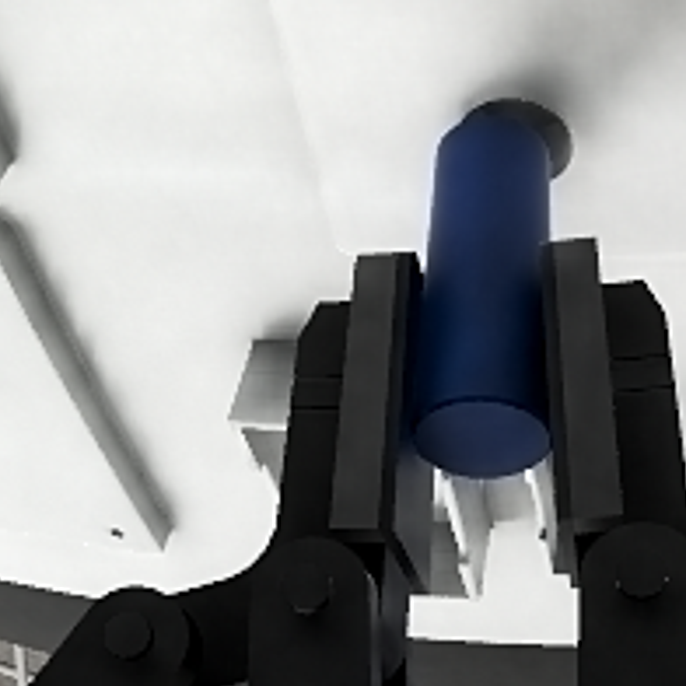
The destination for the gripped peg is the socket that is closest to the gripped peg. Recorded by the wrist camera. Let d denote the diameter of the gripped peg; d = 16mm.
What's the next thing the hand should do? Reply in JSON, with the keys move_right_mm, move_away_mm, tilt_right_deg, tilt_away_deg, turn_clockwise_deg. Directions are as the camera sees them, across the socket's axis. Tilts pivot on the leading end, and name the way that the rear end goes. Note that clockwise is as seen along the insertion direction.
{"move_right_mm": 2.7, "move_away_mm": 0.4, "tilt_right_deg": -5, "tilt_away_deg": 1, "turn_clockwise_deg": 0}
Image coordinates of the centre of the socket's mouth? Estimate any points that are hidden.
x=514, y=145
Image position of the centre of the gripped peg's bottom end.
x=492, y=158
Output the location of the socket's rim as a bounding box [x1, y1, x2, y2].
[456, 99, 573, 188]
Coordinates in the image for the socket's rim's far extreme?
x=506, y=187
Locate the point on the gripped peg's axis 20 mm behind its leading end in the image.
x=488, y=259
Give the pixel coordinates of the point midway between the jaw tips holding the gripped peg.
x=486, y=333
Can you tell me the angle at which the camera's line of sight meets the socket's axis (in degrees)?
41.3
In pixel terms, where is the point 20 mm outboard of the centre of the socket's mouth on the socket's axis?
x=498, y=244
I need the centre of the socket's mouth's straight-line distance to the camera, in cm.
17.4 cm
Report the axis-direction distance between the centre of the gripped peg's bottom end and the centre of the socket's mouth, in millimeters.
3.9
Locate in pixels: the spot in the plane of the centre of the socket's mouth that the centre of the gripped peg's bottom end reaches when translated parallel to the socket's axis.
x=495, y=140
